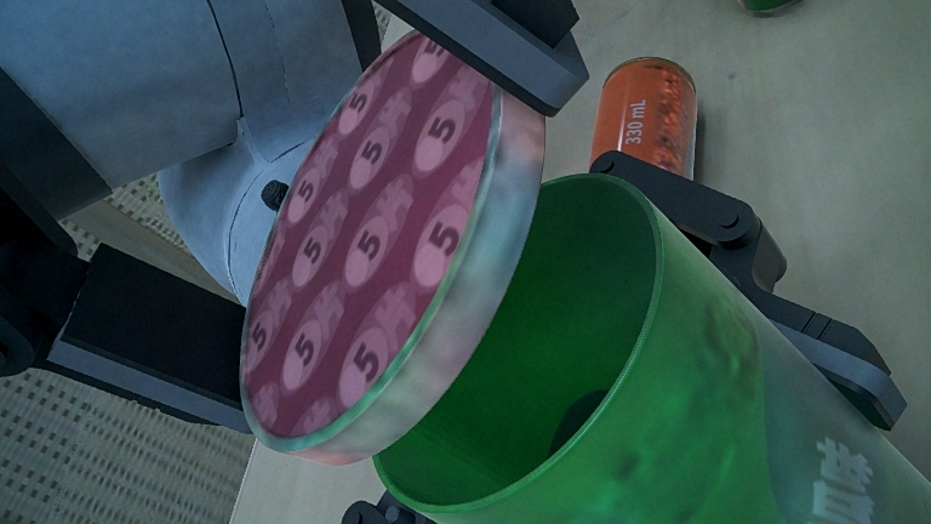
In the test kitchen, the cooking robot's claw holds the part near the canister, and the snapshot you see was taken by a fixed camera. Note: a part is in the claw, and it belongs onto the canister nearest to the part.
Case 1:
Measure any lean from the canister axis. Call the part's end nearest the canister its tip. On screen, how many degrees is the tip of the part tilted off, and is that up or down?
12°, up
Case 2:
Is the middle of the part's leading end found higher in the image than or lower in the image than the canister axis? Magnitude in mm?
0 mm
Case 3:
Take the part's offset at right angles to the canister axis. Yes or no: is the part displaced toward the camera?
No
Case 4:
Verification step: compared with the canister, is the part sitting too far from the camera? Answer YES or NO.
YES
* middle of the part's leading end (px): [392, 242]
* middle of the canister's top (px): [497, 326]
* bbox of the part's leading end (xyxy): [280, 41, 547, 466]
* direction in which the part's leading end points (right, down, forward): [0.78, 0.37, 0.51]
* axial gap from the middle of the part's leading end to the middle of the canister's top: 25 mm
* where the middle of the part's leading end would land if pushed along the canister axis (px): [496, 323]
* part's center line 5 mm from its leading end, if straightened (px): [369, 224]
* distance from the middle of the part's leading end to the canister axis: 1 mm
